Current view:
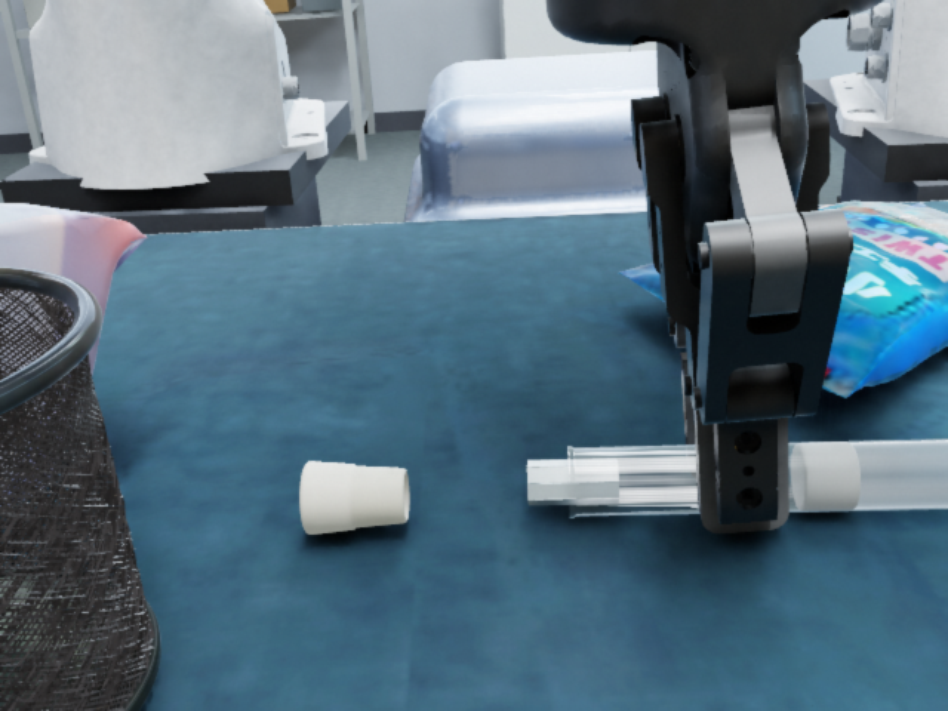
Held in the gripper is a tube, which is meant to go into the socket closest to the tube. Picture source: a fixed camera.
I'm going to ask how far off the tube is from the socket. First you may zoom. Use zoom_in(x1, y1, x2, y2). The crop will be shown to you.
zoom_in(320, 240, 730, 650)
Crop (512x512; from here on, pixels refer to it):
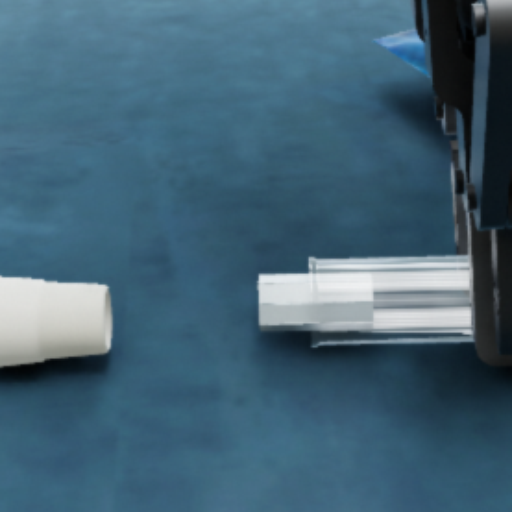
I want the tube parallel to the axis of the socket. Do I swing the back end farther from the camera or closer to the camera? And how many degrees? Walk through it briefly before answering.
If it were straight, the tube would be seen about 90° from end-on
It's seen about 88° from end-on
Its back end leans 90 - 88 = 2° closer to the camera, so its leading end points farther from the camera
Answer: 2 deg farther
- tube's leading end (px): x=259, y=303
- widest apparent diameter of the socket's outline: 60 px
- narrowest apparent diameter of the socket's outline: 7 px
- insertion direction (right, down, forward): [-1.00, 0.03, 0.05]
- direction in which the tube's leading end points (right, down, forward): [-1.00, 0.03, 0.08]
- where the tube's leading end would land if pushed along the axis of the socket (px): x=111, y=306
